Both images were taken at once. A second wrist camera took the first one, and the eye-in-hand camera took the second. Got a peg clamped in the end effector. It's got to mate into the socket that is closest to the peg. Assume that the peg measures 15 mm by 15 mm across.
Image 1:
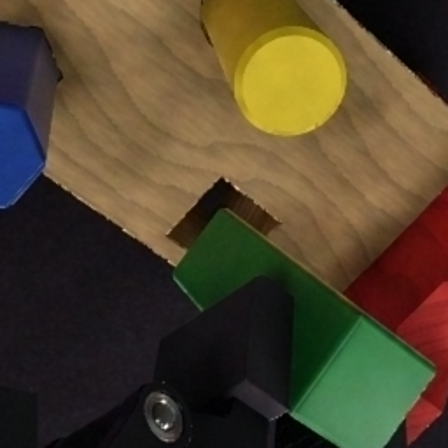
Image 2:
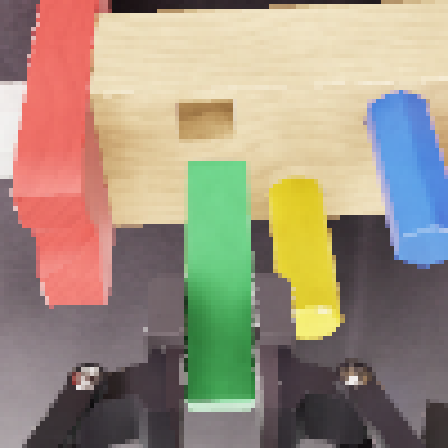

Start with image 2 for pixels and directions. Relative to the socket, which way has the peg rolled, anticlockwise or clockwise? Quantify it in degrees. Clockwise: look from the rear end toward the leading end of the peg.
0°
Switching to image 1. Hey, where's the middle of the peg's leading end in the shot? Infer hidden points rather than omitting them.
x=226, y=261
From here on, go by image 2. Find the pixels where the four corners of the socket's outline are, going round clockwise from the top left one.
x=174, y=102, x=235, y=99, x=235, y=139, x=177, y=141
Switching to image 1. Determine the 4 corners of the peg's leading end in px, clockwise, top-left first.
x=220, y=203, x=282, y=249, x=231, y=317, x=167, y=273
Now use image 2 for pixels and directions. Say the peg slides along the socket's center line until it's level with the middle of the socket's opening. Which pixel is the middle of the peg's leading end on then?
x=215, y=121
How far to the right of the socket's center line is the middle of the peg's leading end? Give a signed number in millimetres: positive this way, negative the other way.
2.4
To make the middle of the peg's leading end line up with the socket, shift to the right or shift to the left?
Left
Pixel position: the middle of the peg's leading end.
x=217, y=170
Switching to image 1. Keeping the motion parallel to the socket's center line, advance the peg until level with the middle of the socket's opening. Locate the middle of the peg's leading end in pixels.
x=216, y=221
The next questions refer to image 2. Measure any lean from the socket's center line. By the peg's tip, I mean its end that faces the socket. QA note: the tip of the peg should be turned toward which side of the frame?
Left
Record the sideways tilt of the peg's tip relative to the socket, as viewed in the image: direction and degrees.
Right, 2°
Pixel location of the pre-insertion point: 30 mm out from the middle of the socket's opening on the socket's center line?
x=209, y=218
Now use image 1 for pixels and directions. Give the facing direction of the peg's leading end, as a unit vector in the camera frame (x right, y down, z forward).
[-0.38, -0.18, 0.91]
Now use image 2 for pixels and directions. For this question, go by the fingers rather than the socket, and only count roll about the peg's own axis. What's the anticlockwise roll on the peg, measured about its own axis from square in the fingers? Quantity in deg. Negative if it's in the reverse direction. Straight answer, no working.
2
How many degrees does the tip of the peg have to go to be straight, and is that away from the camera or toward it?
16°, away from the camera
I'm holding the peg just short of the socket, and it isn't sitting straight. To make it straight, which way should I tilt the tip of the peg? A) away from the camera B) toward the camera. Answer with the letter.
A
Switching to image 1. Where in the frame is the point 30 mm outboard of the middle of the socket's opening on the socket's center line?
x=246, y=312
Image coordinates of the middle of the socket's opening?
x=224, y=229
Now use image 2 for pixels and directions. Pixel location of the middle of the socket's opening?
x=206, y=121
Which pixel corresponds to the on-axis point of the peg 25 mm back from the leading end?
x=218, y=271
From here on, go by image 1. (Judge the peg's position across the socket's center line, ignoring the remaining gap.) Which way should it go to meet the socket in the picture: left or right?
Right
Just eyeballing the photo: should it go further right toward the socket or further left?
It should go further right.
